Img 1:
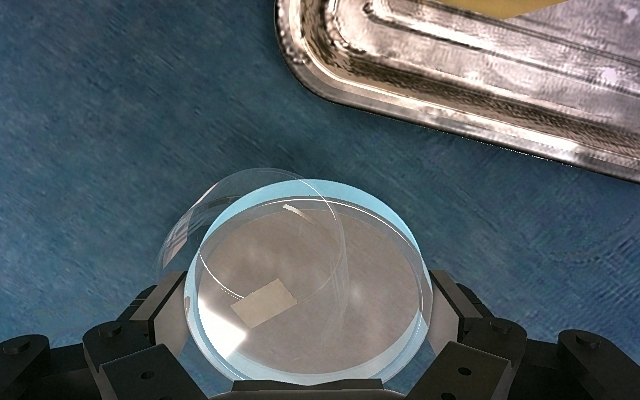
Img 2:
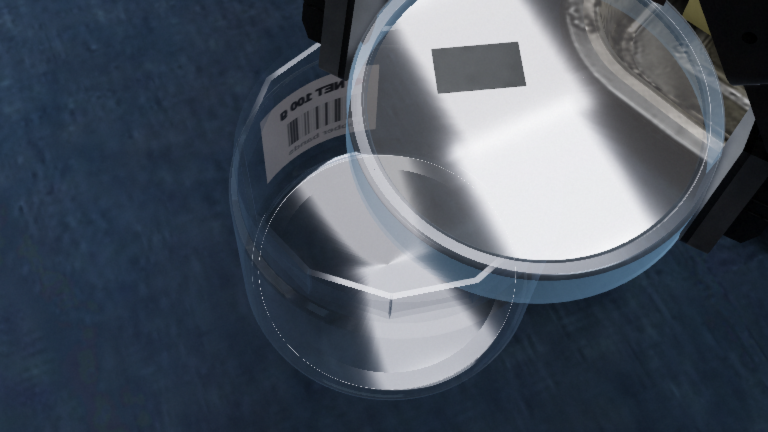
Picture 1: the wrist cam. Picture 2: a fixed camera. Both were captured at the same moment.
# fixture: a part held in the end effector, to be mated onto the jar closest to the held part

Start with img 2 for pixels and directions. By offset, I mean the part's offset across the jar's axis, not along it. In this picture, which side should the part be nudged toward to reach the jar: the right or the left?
It should be nudged toward the left.
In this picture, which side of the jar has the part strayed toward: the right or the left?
It has strayed toward the right.
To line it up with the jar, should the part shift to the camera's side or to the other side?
the camera's side
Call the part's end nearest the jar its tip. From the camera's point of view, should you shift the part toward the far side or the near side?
The near side
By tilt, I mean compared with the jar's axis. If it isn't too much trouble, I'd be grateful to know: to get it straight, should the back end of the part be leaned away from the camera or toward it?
Away
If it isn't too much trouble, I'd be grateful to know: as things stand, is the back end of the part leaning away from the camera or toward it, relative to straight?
Toward
